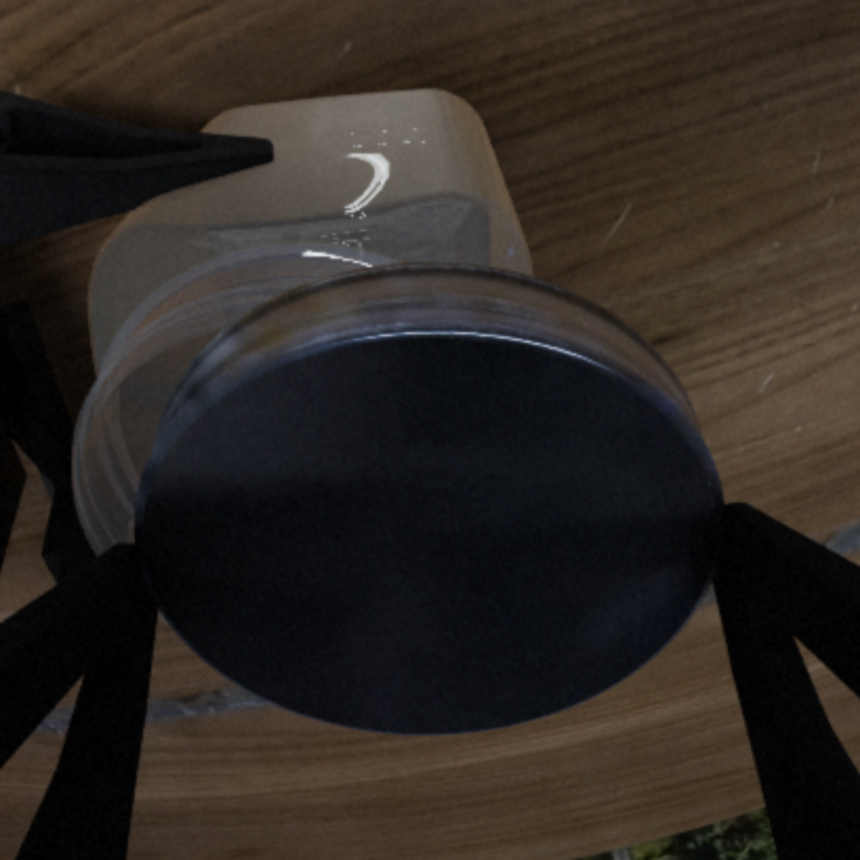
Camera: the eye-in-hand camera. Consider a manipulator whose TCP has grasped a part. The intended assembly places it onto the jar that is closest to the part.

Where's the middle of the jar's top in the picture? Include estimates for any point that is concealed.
(304, 530)
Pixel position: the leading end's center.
(429, 513)
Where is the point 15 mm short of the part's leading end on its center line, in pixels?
(431, 585)
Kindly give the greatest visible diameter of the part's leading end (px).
548 px
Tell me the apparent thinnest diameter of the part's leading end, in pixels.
410 px
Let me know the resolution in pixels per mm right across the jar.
6.2
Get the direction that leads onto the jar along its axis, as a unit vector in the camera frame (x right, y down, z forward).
[-0.08, -0.45, 0.89]
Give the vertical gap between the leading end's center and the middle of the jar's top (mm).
2.0 mm
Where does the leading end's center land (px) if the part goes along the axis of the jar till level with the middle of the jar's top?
(428, 504)
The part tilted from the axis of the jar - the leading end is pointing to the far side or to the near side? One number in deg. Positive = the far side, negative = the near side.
-1
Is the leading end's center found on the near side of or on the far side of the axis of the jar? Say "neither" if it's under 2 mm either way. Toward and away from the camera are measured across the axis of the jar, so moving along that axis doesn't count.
Near side
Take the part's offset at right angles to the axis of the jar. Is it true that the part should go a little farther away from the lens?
Yes
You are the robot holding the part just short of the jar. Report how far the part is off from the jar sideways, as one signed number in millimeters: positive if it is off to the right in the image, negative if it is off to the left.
+19.5 mm
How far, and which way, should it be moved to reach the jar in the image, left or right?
19.5 mm left
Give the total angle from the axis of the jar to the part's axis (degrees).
1°
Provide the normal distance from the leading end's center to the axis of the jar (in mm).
20.7 mm
